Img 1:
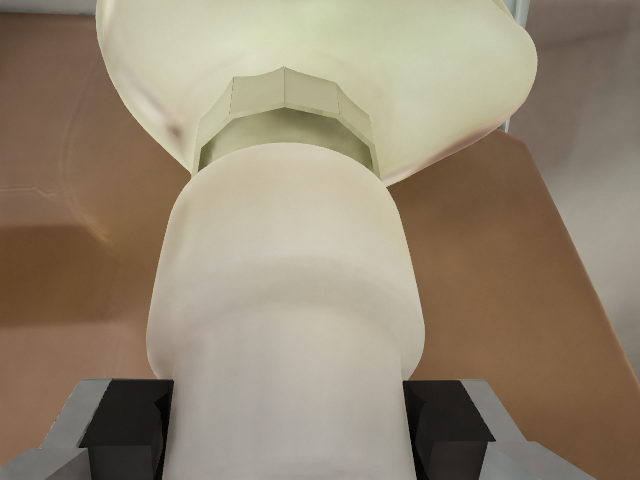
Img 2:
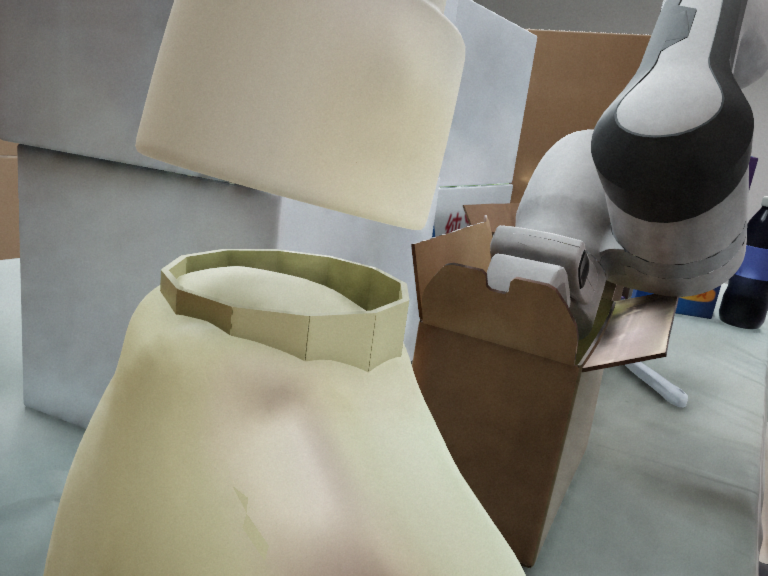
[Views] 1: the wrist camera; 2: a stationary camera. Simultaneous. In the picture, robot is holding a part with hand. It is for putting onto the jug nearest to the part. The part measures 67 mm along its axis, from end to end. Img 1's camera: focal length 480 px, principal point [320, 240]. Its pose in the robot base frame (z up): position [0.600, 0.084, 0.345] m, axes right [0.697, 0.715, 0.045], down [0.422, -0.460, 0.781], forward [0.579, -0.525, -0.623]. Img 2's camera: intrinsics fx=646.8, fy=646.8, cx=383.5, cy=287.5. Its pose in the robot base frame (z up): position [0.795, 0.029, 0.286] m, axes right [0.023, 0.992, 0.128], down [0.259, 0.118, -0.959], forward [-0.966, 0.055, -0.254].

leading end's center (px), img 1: [286, 240]
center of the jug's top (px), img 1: [287, 182]
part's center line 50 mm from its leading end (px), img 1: [289, 425]
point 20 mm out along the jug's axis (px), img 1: [287, 240]
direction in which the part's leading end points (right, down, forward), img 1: [-0.06, -0.64, 0.76]
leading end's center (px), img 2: [284, 193]
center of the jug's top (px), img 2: [290, 276]
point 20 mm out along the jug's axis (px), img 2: [299, 181]
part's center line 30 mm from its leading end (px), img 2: [323, 43]
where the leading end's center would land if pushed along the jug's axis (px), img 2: [276, 278]
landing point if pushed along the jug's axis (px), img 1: [286, 191]
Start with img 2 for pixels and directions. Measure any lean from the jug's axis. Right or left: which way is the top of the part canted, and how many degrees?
Right, 9.3 degrees
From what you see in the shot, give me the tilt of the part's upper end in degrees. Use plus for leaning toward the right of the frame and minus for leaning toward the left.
9.3°
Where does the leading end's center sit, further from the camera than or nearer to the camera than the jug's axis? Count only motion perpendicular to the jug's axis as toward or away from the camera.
nearer
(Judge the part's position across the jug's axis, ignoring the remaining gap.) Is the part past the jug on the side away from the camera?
No
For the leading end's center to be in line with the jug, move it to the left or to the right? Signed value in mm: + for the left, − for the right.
-2.8
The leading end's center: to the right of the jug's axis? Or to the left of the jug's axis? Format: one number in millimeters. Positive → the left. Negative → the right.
2.8
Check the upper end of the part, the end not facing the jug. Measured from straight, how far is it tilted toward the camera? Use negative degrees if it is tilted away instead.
-6.4°
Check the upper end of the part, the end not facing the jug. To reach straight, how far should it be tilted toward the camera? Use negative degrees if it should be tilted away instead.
6.4°
